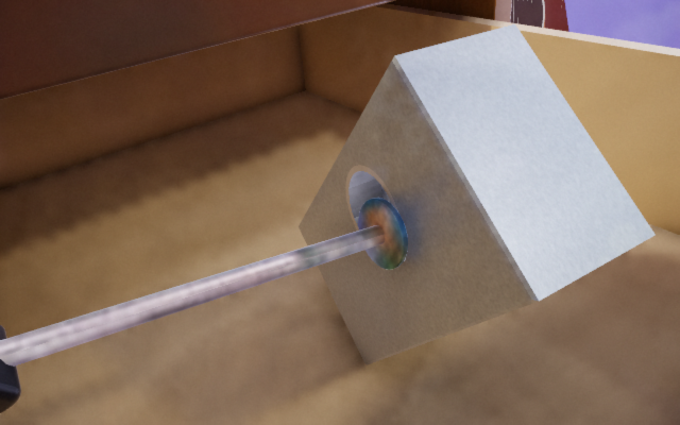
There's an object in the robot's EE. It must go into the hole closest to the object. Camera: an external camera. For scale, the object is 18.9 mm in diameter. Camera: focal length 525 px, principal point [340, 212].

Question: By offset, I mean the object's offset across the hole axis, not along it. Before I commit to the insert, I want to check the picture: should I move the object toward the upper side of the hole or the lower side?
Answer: Move it toward the upper side in the picture.
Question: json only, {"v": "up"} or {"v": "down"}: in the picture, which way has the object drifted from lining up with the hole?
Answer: {"v": "down"}
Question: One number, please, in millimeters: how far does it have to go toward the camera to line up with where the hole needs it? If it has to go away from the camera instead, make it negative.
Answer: -7 mm
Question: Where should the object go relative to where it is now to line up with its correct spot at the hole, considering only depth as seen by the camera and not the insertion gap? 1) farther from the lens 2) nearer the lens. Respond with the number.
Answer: 1
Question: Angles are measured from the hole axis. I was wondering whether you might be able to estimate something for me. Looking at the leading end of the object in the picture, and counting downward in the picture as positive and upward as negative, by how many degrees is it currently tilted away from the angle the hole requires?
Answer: +4°
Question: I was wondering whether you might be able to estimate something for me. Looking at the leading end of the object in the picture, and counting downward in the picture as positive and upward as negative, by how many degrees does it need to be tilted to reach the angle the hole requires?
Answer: -4°
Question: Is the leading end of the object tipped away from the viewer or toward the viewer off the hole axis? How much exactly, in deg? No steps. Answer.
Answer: Away, 7°
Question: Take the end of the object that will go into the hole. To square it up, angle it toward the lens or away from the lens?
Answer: Toward the lens
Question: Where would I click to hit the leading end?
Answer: [385, 232]
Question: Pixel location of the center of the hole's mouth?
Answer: [372, 213]
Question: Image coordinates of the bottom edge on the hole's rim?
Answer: [389, 254]
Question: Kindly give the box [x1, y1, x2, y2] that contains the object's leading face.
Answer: [363, 196, 409, 267]
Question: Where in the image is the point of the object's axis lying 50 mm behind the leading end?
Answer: [198, 292]
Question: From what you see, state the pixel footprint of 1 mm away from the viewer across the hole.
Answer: 1.6
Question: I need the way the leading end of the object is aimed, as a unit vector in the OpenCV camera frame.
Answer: [0.83, -0.23, 0.51]
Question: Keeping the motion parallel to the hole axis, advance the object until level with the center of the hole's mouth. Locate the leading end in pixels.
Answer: [392, 229]
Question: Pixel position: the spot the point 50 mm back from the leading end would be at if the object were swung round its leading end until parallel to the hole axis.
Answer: [199, 311]
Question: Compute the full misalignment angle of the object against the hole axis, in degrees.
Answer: 9°
